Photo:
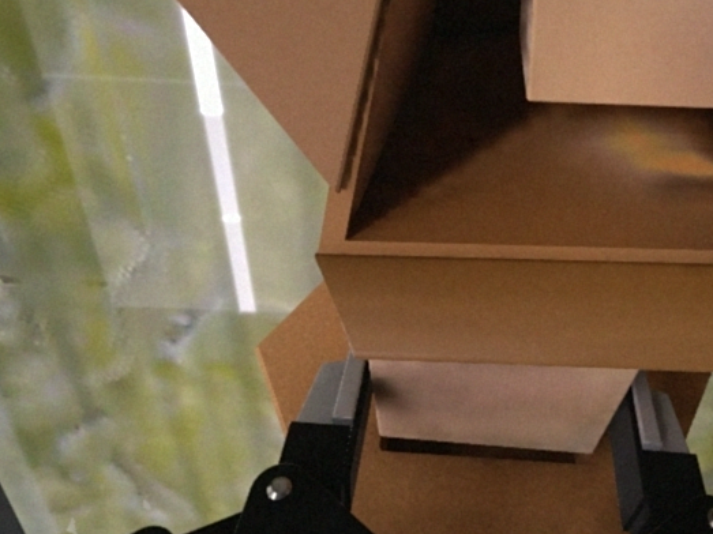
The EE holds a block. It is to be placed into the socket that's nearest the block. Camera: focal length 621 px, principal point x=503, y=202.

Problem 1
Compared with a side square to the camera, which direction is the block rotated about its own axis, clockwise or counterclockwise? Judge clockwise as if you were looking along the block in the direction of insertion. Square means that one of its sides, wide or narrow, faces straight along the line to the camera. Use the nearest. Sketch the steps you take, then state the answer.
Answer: Across its leading end, its midline runs from x=393, y=339 to x=585, y=353
Square to the camera, that would run from x=396, y=326 to x=585, y=366
So it's rolled about 9° counterclockwise
So: counterclockwise
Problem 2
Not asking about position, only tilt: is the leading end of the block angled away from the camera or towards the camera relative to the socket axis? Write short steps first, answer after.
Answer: If it were straight, the block would be seen about 30° from end-on
It's seen about 27° from end-on
Its tail end leans 30 - 27 = 3° towards the camera, so its leading end points away from the camera
So: away
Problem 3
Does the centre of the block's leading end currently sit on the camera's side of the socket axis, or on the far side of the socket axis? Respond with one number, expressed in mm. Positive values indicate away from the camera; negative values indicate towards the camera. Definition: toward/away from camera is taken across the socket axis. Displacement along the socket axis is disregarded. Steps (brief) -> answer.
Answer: Leading end at x=490, y=346, socket at x=488, y=359
Gap along the axis ≈ 8.5 mm
Pushed straight in, it lands at x=488, y=360
Its miss has a component of 0.4 px towards the camera
Scale that way ≈ 2.95 px/mm
Offset = 0.4 / 2.95 = 0.1 mm
So: -0.1
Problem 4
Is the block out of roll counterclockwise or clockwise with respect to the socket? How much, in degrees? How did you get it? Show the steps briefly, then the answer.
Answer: Across its leading end, its midline runs from x=393, y=339 to x=585, y=353
Matched to the socket, that would run from x=393, y=339 to x=585, y=352
So it's rolled about 0°
So: 0°
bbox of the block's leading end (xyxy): [378, 256, 592, 454]
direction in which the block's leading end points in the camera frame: [-0.11, 0.63, 0.77]
